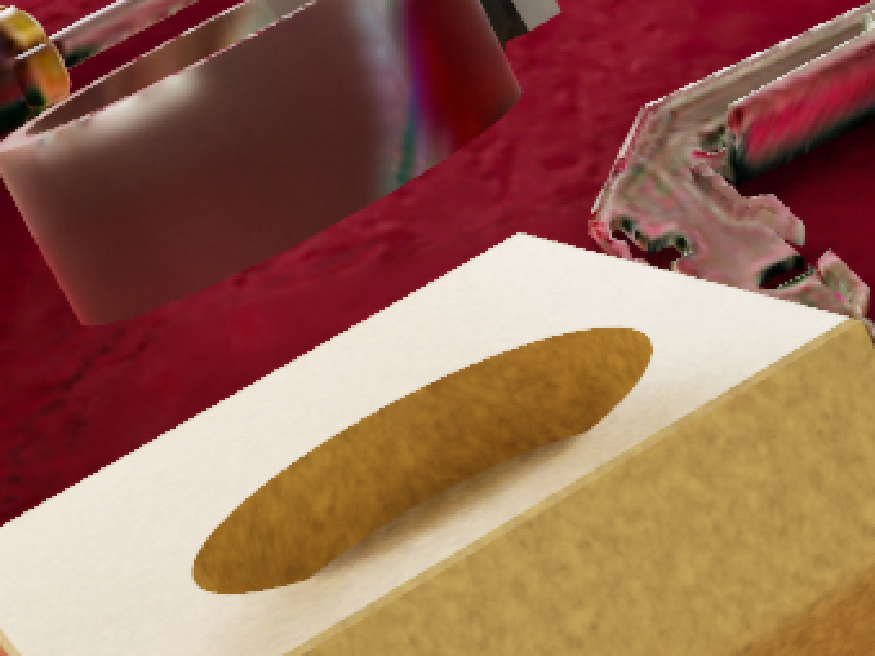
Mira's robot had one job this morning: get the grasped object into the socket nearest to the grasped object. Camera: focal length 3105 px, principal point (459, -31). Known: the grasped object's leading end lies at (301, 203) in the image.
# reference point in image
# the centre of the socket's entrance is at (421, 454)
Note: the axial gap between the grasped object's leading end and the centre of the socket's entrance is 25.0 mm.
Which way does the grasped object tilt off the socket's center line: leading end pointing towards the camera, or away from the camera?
towards
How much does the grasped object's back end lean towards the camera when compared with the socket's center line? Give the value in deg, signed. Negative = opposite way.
-3
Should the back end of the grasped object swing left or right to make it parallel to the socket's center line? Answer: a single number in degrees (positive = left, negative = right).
-1
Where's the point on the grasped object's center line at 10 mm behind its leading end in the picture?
(250, 104)
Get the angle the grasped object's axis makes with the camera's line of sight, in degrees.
82
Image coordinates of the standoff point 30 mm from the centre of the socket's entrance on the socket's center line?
(274, 161)
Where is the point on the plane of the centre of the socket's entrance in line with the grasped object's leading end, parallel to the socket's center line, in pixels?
(422, 445)
